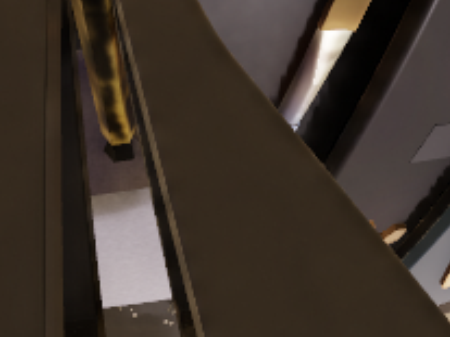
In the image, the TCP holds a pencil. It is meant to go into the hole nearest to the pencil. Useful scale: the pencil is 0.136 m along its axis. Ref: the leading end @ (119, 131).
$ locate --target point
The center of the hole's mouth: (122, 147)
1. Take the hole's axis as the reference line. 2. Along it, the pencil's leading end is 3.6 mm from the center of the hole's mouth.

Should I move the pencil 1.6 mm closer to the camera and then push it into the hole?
Not yet. Swing the pencil's tail end 6.9 deg farther from the camera, pivoting on its leading end. Then make that move, and slide it straight in.
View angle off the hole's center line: 36.6 deg
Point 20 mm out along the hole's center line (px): (110, 85)
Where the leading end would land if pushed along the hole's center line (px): (120, 141)
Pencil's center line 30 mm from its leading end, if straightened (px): (99, 27)
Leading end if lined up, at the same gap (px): (120, 137)
